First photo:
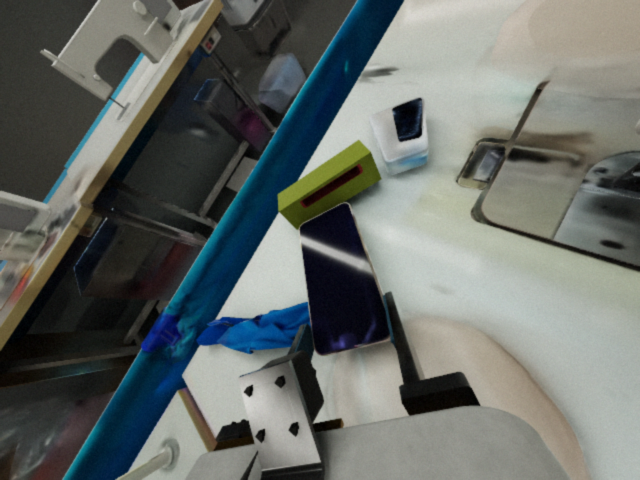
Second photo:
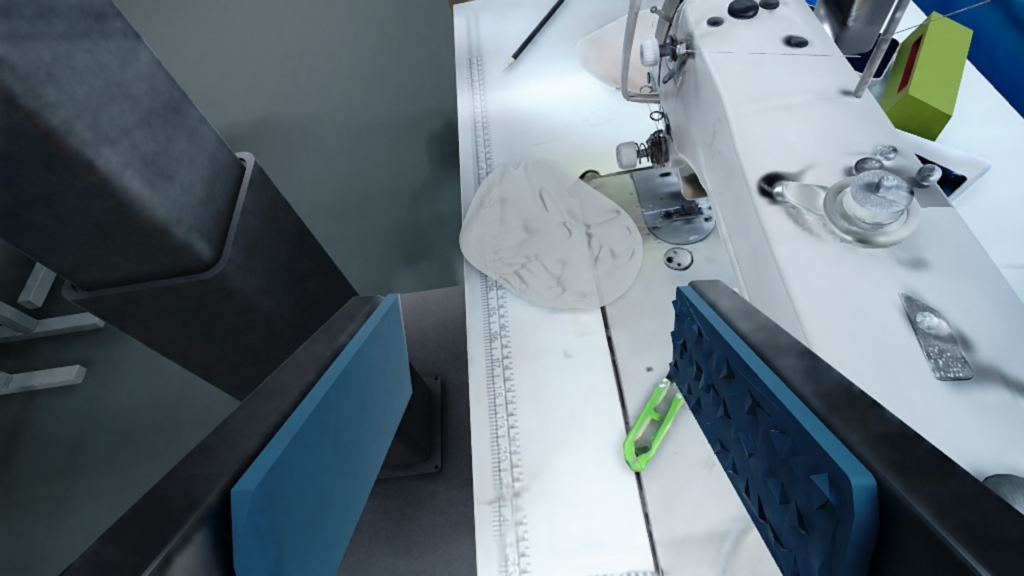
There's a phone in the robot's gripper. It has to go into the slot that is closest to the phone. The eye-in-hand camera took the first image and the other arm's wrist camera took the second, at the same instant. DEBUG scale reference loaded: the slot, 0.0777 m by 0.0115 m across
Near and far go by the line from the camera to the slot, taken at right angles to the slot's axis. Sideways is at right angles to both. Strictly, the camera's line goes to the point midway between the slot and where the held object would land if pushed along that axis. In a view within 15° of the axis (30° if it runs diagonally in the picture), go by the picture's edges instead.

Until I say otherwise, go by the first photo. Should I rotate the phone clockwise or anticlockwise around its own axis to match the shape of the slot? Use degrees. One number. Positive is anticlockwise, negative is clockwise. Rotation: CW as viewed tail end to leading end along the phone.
0
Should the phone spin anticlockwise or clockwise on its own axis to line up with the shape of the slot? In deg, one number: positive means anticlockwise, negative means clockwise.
0
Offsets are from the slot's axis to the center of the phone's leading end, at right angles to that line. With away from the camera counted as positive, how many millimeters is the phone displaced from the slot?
32 mm
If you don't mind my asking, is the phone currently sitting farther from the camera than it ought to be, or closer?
farther
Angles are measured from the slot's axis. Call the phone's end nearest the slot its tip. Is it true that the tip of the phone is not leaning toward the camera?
No
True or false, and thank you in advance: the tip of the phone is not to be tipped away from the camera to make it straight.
False
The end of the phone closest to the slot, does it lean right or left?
It leans right.
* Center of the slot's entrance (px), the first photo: [330, 187]
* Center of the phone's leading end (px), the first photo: [323, 214]
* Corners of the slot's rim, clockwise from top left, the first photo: [301, 200], [357, 165], [361, 173], [306, 207]
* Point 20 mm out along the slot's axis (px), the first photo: [334, 195]
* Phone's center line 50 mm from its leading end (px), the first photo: [330, 246]
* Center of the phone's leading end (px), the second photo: [889, 65]
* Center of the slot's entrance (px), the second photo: [910, 63]
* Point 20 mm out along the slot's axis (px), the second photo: [890, 53]
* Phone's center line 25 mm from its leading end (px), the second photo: [864, 55]
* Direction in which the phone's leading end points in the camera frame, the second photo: [0.81, 0.52, -0.27]
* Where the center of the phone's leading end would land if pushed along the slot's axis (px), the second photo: [893, 67]
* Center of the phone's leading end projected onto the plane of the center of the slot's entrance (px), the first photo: [322, 212]
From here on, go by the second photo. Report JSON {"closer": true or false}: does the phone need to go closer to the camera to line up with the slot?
{"closer": true}
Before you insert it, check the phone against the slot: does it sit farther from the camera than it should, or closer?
Farther
